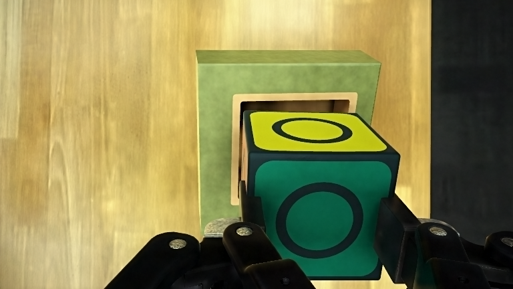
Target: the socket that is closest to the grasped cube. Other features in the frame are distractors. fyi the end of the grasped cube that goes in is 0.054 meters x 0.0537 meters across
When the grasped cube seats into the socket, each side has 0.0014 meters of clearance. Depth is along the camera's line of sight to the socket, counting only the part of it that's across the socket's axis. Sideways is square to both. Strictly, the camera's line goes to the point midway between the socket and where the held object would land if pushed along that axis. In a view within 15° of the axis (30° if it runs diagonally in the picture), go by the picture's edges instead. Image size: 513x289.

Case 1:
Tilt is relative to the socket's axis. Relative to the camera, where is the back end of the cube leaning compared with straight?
Toward the camera
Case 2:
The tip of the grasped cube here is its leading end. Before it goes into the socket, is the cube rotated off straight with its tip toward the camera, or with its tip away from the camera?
It's rotated with its tip away from the camera.
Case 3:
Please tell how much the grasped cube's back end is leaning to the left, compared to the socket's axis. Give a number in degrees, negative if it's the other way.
2.7
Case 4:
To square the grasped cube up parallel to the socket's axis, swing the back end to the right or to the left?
right
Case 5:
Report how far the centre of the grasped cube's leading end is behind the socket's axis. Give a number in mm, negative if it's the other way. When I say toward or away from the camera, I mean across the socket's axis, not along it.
-3
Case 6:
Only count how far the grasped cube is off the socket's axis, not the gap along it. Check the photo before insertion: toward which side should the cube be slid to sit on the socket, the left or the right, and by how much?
The right, 1 mm
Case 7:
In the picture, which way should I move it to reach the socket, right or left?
right
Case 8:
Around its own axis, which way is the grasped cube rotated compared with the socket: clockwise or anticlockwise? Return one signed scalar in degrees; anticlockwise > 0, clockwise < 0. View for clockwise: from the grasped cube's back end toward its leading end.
-0.5
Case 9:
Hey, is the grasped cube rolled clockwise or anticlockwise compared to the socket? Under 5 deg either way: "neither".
neither
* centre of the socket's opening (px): [292, 151]
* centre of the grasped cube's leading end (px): [297, 164]
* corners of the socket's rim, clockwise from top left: [240, 101], [350, 99], [336, 193], [237, 199]
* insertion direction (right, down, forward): [-0.17, -0.43, 0.89]
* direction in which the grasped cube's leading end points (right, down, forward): [-0.06, -0.34, 0.94]
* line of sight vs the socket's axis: 30.3 deg
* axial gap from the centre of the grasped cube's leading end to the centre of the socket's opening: 19 mm
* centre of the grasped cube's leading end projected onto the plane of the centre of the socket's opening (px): [288, 146]
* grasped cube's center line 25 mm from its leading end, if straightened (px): [311, 191]
